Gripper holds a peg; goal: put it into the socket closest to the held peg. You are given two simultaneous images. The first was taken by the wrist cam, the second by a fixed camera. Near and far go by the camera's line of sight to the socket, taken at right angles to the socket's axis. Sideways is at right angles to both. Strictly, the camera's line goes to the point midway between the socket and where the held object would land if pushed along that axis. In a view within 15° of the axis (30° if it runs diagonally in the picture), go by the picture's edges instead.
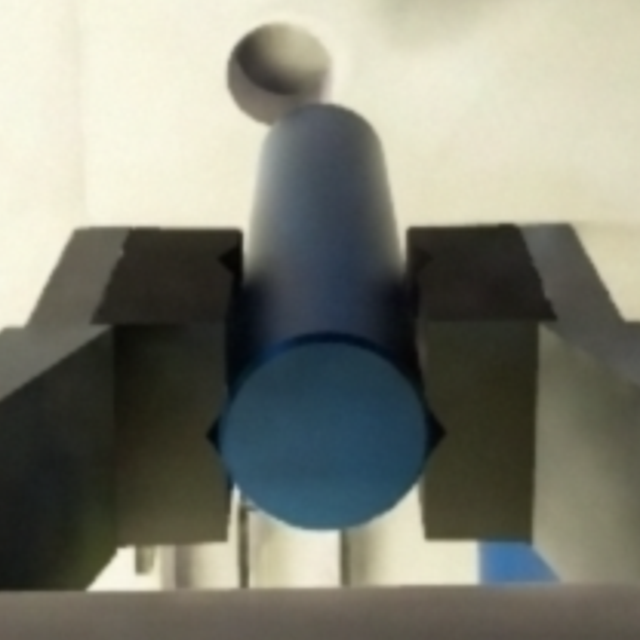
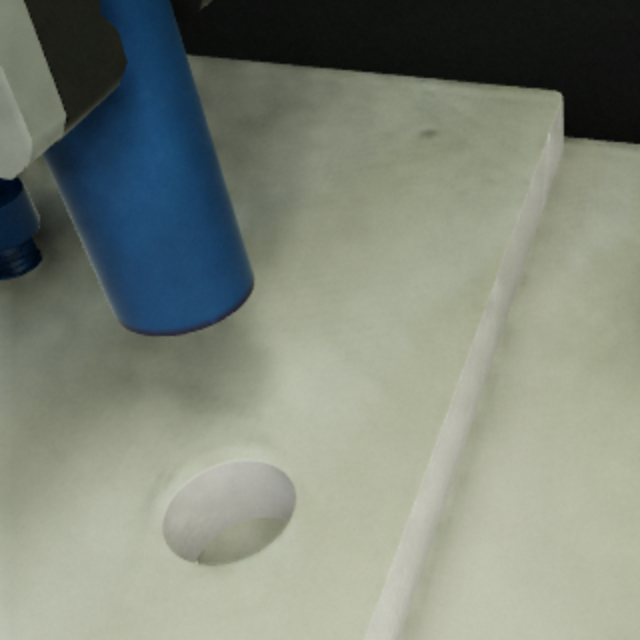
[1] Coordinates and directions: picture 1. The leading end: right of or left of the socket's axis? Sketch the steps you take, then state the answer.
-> Leading end at (321, 162), socket at (280, 74)
Gap along the axis ≈ 32.9 mm
Pushed straight in, it lands at (323, 73)
Its miss has a component of 42.9 px right
Scale that way ≈ 6.37 px/mm
Offset = 42.9 / 6.37 = 6.7 mm
Answer: right
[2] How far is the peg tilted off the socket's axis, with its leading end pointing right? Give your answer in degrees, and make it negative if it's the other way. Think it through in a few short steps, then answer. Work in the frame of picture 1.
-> Leading end at (321, 162)
30 mm back along its center line: (323, 294)
If it were straight, that would be at (318, 301)
The difference has a component of 4.9 px right
At about 10.78 px/mm, that's 4.9 / 10.78 = 0.5 mm
Its tail end leans asin(0.5 / 30) = 1° that way, so its leading end points left
Answer: -1
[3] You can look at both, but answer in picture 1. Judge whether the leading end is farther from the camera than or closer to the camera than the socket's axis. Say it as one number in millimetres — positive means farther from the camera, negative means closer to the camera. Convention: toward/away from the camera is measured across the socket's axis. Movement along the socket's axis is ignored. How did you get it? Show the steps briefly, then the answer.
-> Picture 1: leading end at (321, 162), socket at (280, 74)
Picture 2: leading end at (186, 294), socket at (230, 509)
Let g be the gap along the axis, d the offset away from picture 1's camera, and s the offset to the right in picture 1
s ≈ 6.7 mm
In picture 1 it looks 9.8 mm out along the axis: 0.34 g + 0.94 d - 0.06 s = 9.8
In picture 2 it looks 25.3 mm out along the axis: 0.65 g - 0.54 d + 0.54 s = 25.3
Solving: g = 32.6 mm, d = -0.9 mm
Answer: -0.9
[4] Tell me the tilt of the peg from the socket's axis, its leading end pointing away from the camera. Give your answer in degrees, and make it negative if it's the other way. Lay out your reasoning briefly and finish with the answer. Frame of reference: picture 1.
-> If it were straight, the peg would be seen about 24° from end-on
It's seen about 23° from end-on
Its tail end leans 24 - 23 = 1° closer to the camera, so its leading end points farther from the camera
Answer: 1
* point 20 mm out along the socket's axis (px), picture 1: (272, 124)
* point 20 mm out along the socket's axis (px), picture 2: (190, 410)
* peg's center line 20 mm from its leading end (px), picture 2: (132, 149)
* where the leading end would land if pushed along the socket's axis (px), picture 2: (249, 469)
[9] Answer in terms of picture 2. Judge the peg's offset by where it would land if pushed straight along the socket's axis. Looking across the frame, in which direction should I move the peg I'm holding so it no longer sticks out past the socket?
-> To the left.
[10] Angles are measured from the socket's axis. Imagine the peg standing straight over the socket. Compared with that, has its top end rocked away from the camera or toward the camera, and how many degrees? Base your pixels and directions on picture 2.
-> Away from the camera, 2 degrees.
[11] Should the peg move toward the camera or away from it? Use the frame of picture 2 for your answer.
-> toward
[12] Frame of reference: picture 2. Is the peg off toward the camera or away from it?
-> away
